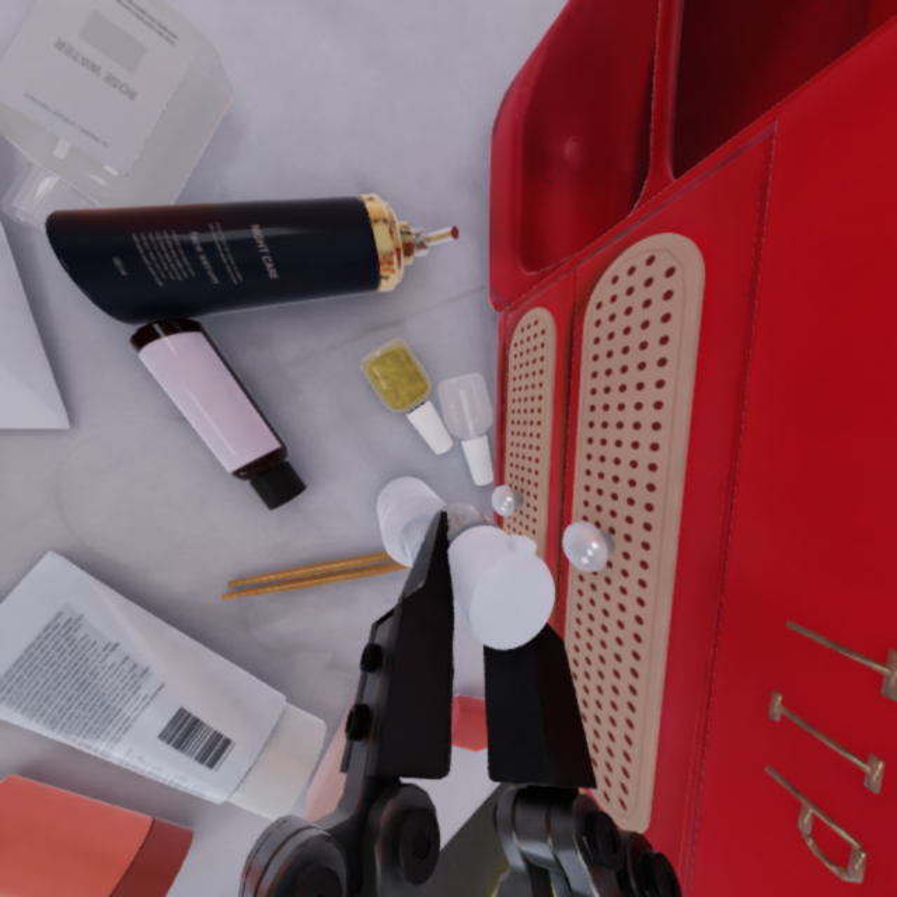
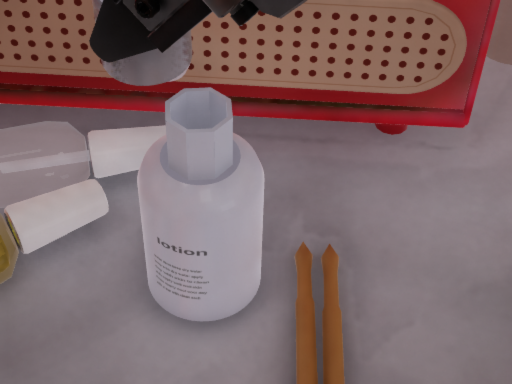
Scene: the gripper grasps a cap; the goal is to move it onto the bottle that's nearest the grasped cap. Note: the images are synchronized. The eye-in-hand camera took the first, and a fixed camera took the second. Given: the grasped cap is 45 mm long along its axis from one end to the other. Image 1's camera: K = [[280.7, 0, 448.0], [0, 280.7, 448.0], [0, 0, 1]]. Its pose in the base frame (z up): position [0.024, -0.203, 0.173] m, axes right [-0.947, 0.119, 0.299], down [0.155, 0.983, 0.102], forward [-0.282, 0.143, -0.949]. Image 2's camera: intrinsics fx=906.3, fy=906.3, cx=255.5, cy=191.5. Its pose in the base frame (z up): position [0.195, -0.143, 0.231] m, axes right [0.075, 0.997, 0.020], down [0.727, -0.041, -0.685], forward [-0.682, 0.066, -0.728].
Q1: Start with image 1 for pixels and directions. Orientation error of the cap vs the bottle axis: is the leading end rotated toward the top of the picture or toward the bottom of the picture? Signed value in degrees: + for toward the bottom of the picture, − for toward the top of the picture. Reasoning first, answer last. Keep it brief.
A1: Leading end at (454, 533)
30 mm back along its center line: (488, 572)
If it were straight, that would be at (487, 574)
The difference has a component of 2.1 px toward the top of the picture
At about 3.31 px/mm, that's 2.1 / 3.31 = 0.6 mm
Its tail end leans asin(0.6 / 30) = 1° that way, so its leading end points toward the bottom of the picture
Answer: 1
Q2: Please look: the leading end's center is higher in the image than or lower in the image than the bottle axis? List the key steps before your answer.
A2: Leading end at (454, 533), bottle at (433, 555)
Gap along the axis ≈ 13.2 mm
Pushed straight on, it lands at (444, 521)
Its miss has a component of 31.9 px toward the top of the picture
Scale that way ≈ 2.22 px/mm
Offset = 31.9 / 2.22 = 14.4 mm
Answer: higher
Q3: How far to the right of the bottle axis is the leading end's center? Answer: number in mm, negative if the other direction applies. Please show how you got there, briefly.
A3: Leading end at (454, 533), bottle at (433, 555)
Gap along the axis ≈ 13.2 mm
Pushed straight on, it lands at (444, 521)
Its miss has a component of 11.7 px to the right
Scale that way ≈ 2.25 px/mm
Offset = 11.7 / 2.25 = 5.2 mm
Answer: 5.2
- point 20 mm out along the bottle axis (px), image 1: (446, 580)
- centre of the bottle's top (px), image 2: (198, 109)
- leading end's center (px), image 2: (147, 58)
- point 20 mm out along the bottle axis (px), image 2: (196, 52)
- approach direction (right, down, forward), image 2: [-0.02, 0.69, 0.73]
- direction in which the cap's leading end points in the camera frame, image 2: [0.00, 0.69, 0.73]
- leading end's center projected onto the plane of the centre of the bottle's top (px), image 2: (150, 95)
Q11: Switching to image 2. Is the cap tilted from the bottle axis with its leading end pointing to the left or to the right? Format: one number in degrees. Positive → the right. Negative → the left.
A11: 1
